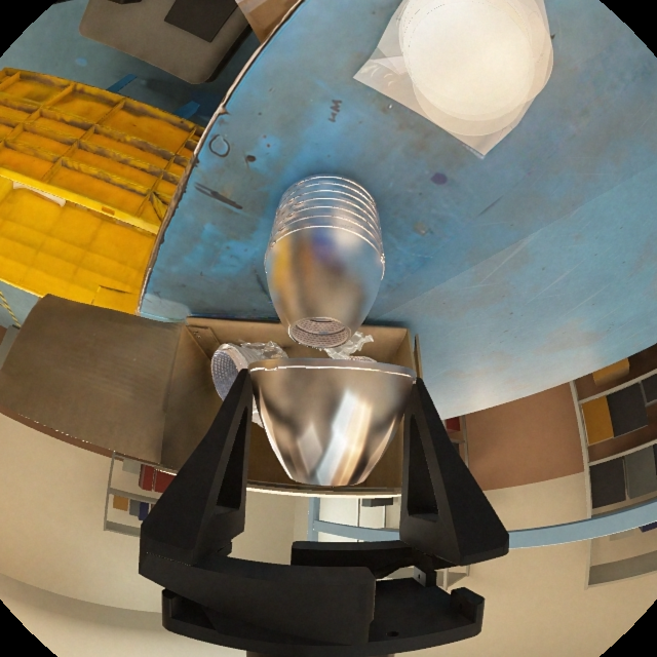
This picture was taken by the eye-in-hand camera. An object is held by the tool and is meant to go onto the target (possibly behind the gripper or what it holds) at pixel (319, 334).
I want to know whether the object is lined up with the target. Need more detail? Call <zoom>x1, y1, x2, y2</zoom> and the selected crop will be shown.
<zoom>190, 240, 490, 540</zoom>
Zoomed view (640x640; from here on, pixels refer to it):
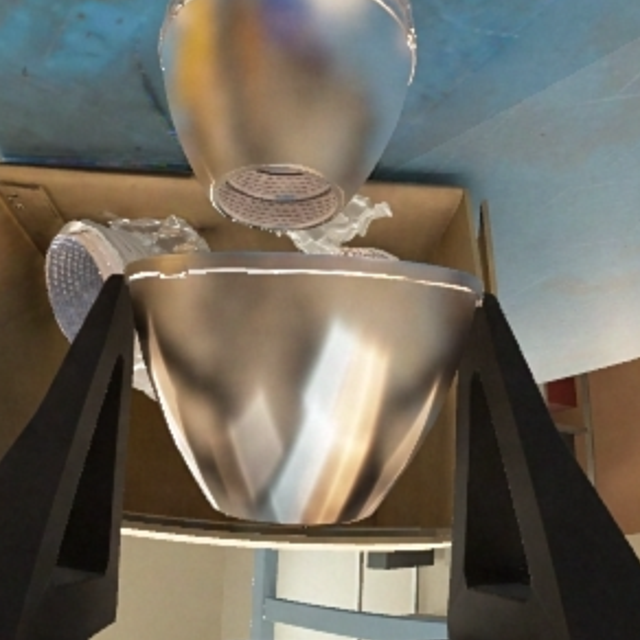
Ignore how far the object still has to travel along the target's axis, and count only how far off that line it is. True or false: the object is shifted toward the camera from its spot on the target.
True
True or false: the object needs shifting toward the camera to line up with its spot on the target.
False
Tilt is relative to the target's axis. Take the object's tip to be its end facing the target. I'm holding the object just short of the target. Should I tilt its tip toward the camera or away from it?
Away from the camera.
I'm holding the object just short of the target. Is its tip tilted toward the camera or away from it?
Toward the camera.
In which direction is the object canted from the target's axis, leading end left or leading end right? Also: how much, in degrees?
0°
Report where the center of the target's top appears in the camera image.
[277, 201]
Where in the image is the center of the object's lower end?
[303, 285]
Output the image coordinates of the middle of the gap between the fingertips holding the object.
[302, 295]
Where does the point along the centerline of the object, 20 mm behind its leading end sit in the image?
[298, 384]
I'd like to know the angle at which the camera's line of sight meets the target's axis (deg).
61°
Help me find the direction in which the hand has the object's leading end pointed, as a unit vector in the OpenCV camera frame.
[0.05, -0.96, 0.28]
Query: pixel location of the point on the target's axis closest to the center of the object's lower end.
[270, 303]
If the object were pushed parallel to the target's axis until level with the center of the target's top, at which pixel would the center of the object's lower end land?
[307, 176]
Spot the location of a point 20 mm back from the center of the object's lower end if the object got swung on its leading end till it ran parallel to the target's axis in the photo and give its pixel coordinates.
[299, 382]
